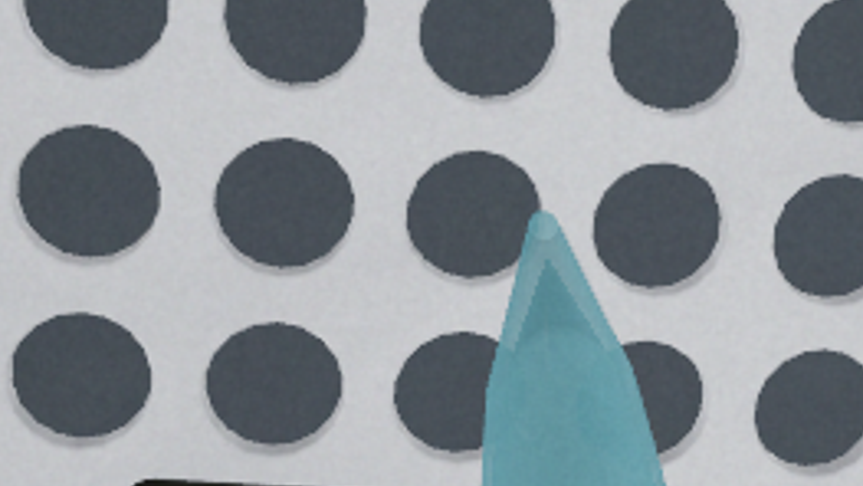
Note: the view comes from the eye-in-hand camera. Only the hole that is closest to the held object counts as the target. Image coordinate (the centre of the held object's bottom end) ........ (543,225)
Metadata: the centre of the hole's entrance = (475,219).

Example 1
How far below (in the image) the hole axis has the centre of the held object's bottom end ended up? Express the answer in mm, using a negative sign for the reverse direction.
-1
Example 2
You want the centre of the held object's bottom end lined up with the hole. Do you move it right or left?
left
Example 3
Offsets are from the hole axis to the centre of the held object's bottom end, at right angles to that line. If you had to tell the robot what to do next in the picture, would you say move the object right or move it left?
I'd say move it left.
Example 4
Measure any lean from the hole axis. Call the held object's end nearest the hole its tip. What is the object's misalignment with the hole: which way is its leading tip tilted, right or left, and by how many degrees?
Right, 5 degrees
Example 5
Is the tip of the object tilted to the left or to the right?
The tip is tilted to the right.
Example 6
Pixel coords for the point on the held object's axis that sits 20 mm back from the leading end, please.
(554,325)
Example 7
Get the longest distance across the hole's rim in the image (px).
138
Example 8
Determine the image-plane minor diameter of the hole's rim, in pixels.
133
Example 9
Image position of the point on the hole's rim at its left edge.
(405,221)
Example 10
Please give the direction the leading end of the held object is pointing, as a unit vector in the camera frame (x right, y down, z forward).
[-0.10, -0.24, 0.97]
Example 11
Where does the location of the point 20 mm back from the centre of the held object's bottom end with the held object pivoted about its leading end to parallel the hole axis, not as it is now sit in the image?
(590,319)
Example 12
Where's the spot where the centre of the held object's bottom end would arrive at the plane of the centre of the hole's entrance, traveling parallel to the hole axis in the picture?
(531,201)
